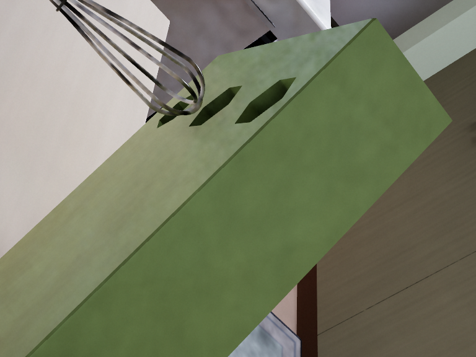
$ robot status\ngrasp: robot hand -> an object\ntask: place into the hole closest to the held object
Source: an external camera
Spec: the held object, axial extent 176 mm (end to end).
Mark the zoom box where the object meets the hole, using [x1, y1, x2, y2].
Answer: [10, 0, 290, 280]
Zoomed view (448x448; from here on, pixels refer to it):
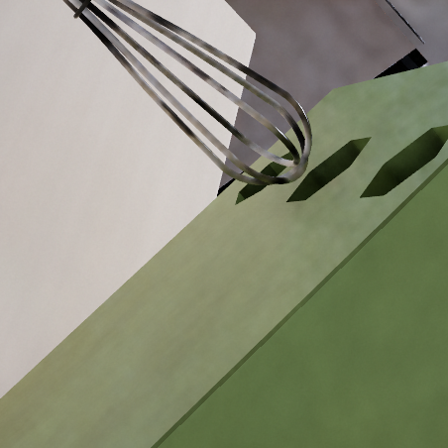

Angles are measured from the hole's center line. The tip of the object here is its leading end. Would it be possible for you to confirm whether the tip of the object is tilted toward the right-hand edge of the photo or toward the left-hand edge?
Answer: It is tilted toward the right-hand edge.

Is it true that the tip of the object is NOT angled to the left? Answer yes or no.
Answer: yes

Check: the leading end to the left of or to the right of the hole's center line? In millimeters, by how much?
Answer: Left, 3.5 mm

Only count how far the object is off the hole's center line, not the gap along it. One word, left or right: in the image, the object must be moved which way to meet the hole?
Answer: right

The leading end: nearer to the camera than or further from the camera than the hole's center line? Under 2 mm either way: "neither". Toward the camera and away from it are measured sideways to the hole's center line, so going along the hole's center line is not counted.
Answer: neither

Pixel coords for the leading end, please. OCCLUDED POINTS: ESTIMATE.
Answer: (304,171)

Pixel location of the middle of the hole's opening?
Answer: (328,169)

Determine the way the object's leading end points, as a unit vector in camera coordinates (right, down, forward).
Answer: [0.76, 0.60, 0.24]

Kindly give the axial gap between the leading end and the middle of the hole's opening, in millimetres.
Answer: 2.6 mm

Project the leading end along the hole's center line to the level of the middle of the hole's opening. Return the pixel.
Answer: (313,182)
